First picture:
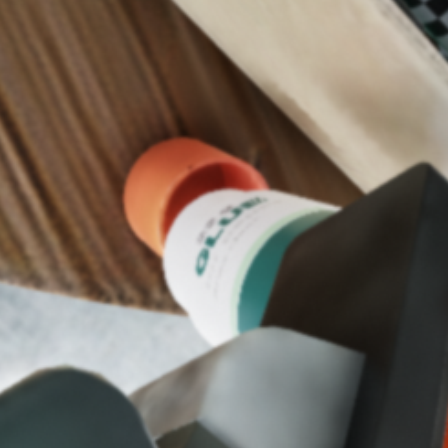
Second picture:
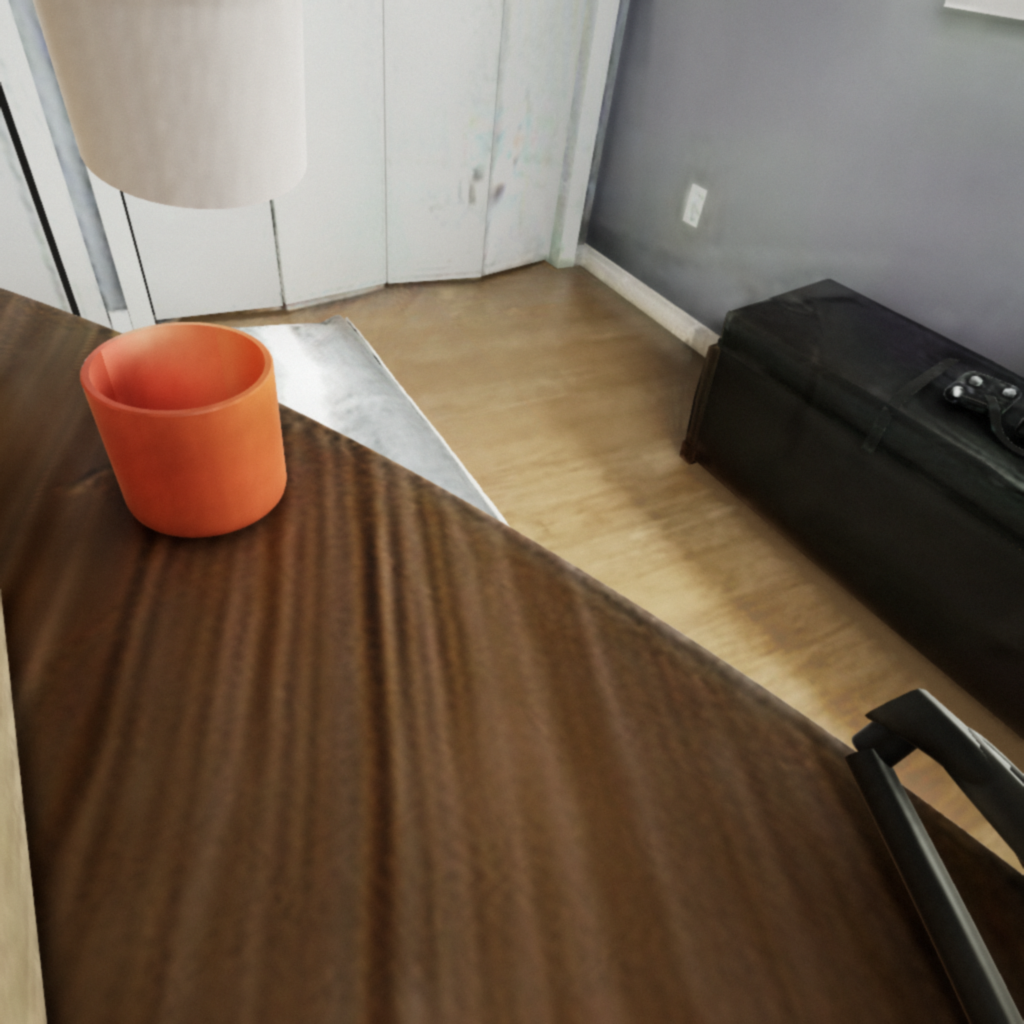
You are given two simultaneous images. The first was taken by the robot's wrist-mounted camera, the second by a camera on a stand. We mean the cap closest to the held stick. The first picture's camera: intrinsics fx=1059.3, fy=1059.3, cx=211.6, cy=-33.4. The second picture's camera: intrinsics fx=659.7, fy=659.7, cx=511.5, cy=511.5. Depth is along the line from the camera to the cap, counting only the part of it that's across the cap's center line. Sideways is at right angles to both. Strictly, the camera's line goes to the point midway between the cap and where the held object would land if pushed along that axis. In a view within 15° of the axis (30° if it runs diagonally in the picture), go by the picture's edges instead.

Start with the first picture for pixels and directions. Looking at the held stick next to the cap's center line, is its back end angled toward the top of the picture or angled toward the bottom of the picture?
Up
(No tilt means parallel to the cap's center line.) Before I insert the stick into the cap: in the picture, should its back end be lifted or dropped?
Dropped
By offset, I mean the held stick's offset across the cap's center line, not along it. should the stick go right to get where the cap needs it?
yes
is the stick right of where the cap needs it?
no
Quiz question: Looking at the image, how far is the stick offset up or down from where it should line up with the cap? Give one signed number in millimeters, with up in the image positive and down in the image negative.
+2.8 mm
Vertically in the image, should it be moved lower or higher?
Lower
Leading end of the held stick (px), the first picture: [228, 256]
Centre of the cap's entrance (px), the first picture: [217, 220]
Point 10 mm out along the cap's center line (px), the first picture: [236, 232]
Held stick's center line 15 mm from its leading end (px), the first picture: [253, 270]
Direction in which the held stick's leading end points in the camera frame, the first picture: [-0.26, 0.12, 0.96]
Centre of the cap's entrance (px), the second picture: [180, 364]
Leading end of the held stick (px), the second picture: [198, 150]
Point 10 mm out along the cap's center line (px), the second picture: [165, 301]
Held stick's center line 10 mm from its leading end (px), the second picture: [182, 50]
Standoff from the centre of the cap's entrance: 32.1 mm
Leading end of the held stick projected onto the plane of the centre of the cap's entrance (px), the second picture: [239, 391]
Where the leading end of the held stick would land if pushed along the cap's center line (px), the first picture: [166, 212]
